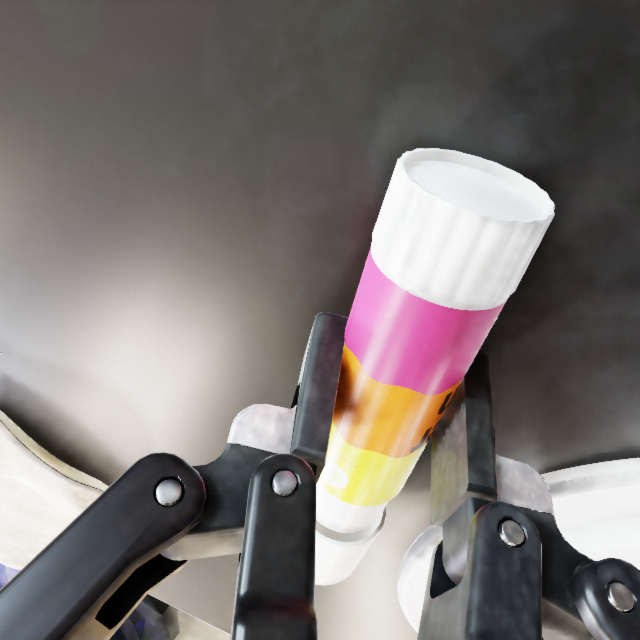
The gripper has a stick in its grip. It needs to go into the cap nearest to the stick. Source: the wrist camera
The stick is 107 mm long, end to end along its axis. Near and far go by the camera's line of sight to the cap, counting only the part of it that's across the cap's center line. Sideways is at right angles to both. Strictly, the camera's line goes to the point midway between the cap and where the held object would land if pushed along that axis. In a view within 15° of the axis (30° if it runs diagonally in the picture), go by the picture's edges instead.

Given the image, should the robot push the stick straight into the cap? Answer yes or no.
Yes. It's lined up and straight, so push it straight in.
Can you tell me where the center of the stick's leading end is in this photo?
(341, 497)
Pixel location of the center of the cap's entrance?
(341, 498)
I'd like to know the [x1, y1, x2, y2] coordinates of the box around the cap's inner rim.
[297, 459, 383, 542]
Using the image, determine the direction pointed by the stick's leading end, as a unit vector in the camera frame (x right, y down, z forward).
[-0.20, 0.76, 0.62]
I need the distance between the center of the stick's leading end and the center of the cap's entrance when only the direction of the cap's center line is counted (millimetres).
0.6 mm
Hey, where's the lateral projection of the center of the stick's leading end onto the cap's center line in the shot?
(341, 497)
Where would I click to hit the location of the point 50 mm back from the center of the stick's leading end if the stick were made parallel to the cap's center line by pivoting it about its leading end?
(391, 394)
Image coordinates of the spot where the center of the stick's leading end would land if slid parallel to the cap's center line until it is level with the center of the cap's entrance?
(340, 498)
